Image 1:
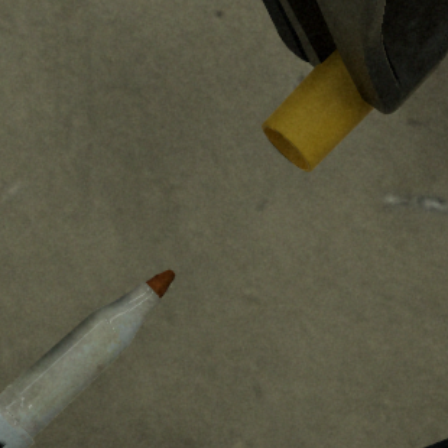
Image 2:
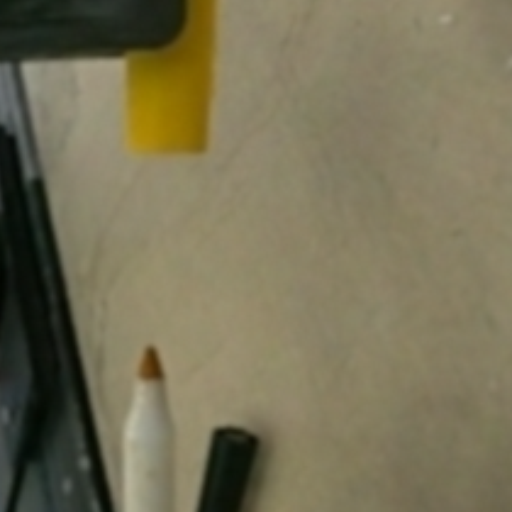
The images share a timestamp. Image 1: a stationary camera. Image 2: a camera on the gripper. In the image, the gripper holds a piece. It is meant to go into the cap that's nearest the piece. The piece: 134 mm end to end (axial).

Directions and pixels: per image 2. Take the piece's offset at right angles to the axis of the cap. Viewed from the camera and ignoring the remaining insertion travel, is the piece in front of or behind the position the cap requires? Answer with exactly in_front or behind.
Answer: in_front

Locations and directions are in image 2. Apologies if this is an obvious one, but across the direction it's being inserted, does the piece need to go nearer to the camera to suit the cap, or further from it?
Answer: further

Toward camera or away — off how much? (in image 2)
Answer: 2.1 mm toward the camera.

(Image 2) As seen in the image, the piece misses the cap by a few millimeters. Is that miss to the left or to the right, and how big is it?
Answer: To the left, 1.7 mm

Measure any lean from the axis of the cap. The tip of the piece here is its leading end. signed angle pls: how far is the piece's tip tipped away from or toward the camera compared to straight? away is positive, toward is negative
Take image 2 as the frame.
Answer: -5°
